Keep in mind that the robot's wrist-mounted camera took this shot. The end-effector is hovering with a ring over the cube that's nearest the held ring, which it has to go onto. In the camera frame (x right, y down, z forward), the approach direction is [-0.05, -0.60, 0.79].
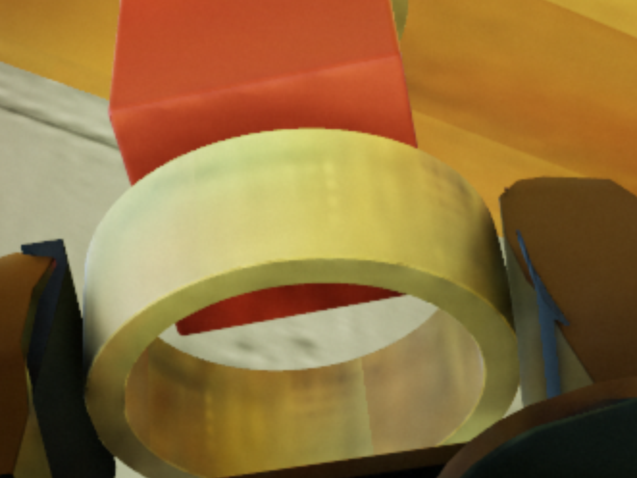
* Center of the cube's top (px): [283, 206]
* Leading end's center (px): [293, 271]
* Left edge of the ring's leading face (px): [86, 288]
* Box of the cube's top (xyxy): [103, 53, 445, 341]
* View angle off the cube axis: 34°
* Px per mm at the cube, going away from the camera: 8.2
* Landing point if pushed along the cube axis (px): [290, 224]

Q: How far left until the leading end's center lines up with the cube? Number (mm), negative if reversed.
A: 0.7

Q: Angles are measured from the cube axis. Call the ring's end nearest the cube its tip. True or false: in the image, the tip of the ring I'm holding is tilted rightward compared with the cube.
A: False

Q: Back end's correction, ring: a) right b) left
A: b

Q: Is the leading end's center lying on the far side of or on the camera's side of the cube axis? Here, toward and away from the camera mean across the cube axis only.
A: Far side

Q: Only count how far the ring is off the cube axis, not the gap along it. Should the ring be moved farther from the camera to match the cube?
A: No

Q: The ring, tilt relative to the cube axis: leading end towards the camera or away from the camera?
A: Towards
